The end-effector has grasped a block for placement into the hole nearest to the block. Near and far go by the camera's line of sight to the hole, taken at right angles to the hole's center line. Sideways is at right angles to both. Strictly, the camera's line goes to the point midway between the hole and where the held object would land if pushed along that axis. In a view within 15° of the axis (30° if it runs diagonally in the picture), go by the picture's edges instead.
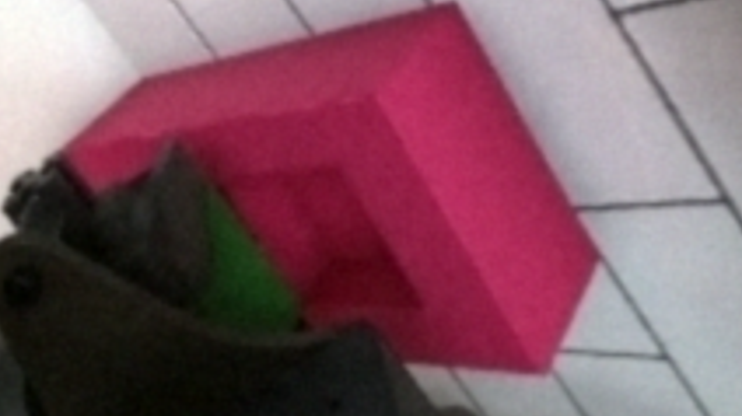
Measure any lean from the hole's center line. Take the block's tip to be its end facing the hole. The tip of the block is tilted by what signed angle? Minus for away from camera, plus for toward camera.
-11°
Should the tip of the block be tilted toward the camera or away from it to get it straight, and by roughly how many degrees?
Toward the camera, 11°
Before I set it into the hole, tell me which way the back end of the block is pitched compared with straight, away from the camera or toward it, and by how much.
Toward the camera by 11°
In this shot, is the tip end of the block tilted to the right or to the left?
It's tilted to the left.
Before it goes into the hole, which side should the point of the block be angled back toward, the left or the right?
It should be angled back toward the right.
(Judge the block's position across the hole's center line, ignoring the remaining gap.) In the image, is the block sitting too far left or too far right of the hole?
Left
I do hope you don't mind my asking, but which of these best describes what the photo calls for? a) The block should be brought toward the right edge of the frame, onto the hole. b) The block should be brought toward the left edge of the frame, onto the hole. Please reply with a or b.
a
